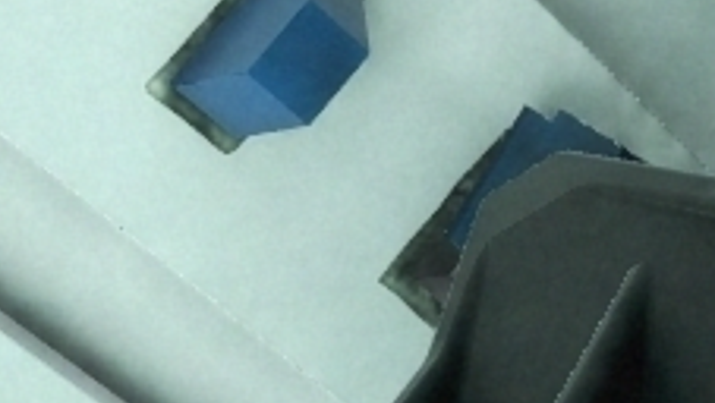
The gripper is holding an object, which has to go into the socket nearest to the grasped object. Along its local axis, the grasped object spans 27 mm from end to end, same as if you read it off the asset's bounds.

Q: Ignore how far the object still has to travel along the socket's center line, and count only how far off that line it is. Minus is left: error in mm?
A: 2.0 mm
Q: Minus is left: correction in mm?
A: -2.0 mm
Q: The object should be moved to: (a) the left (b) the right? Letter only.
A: a
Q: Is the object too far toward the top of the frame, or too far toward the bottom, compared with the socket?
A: Too far toward the top
